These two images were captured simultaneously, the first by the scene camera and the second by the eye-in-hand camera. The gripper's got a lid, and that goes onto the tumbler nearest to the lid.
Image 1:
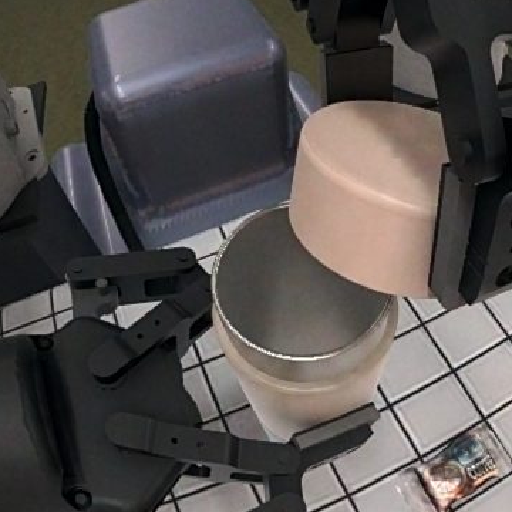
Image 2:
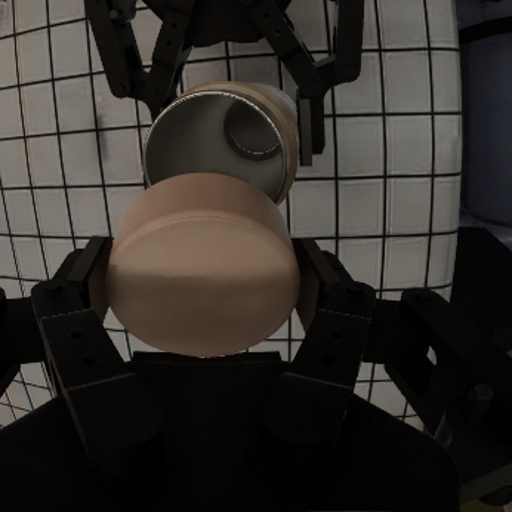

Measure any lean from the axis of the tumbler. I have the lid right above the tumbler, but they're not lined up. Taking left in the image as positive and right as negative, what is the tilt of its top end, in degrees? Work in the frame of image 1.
-8°
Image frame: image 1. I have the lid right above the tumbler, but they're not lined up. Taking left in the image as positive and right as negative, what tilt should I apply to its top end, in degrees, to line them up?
8°
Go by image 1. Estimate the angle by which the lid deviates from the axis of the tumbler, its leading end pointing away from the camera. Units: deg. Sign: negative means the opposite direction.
-19
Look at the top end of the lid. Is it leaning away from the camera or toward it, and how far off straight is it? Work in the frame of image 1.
Away from the camera, 19 degrees
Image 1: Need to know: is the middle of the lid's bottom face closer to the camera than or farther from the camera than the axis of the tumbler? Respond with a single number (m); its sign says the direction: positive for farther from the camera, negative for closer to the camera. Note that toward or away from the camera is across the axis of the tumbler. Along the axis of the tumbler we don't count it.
0.0124
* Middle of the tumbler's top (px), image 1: (302, 272)
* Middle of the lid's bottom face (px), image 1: (396, 223)
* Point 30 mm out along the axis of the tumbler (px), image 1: (298, 212)
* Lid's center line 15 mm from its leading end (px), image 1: (409, 179)
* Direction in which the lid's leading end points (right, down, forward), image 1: [-0.18, 0.83, 0.52]
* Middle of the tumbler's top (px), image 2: (212, 165)
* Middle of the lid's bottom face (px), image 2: (202, 249)
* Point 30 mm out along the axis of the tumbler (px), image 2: (191, 182)
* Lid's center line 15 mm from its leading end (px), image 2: (202, 276)
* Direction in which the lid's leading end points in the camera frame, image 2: [-0.01, -0.47, 0.89]
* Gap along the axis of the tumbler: 0.0120 m
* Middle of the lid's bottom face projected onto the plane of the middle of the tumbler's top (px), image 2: (209, 238)
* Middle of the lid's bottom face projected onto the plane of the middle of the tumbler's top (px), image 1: (391, 245)
